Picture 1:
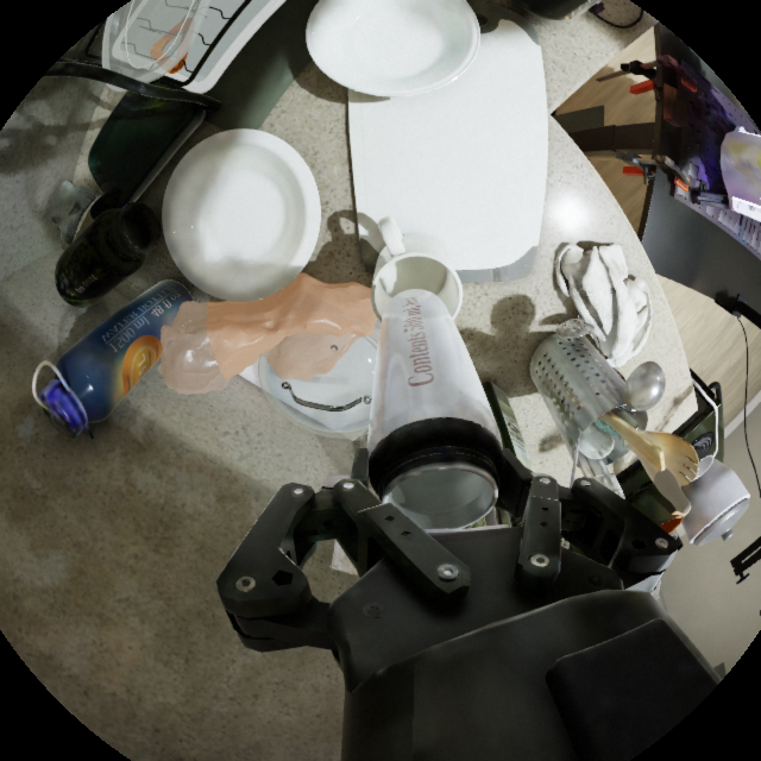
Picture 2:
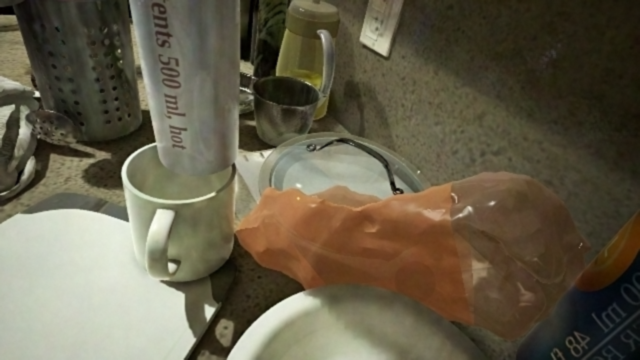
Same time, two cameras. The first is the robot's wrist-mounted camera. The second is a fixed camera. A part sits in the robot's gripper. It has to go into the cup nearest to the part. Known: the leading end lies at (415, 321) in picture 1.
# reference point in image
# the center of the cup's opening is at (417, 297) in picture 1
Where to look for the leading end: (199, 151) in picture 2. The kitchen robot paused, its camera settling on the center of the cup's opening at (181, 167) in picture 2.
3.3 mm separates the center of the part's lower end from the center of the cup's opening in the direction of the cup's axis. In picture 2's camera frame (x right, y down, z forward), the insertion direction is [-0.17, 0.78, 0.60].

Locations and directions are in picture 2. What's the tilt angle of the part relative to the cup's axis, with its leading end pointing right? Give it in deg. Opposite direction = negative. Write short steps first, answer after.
Leading end at (199, 151)
50 mm back along its center line: (195, 103)
If it were straight, that would be at (198, 102)
The difference has a component of 2.8 px left
At about 1.26 px/mm, that's 2.8 / 1.26 = 2.2 mm
Its tail end leans asin(2.2 / 50) = 3° that way, so its leading end points right
=> 3

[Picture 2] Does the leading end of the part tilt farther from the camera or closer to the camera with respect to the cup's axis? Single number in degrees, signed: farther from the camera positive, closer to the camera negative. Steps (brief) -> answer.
Leading end at (199, 151)
50 mm back along its center line: (195, 103)
If it were straight, that would be at (198, 102)
The difference has a component of 1.4 px closer to the camera
At about 0.57 px/mm, that's 1.4 / 0.57 = 2.5 mm
Its tail end leans asin(2.5 / 50) = 3° that way, so its leading end points farther from the camera
=> 3

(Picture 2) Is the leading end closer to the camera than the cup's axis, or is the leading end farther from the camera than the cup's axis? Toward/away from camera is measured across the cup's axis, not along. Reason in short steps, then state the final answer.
Picture 2: leading end at (199, 151), cup at (181, 167)
Picture 1: leading end at (415, 321), cup at (417, 297)
Let g be the gap along the axis, d the offset away from picture 2's camera, and s the offset to the right in picture 2
s ≈ 16.0 mm
In picture 2 it looks 14.0 mm out along the axis: 0.8 g + 0.6 d - 0.02 s = 14.0
In picture 1 it looks 24.1 mm out along the axis: 0.36 g + 0.83 d + 0.43 s = 24.1
Solving: g = 3.5 mm, d = 19.2 mm
=> Farther
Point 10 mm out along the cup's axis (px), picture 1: (417, 301)
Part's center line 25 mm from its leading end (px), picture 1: (417, 330)
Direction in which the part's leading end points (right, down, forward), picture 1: [0.04, -0.54, 0.84]
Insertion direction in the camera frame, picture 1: [0.05, -0.59, 0.80]
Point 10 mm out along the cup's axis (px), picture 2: (180, 158)
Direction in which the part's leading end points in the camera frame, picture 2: [-0.14, 0.75, 0.65]
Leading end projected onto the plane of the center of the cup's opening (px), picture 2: (199, 154)
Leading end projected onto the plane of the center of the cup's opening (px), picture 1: (415, 319)

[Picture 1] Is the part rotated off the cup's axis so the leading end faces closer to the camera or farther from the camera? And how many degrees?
4 deg farther

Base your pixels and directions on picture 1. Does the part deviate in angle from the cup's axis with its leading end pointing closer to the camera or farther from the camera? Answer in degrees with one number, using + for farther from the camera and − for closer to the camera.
4
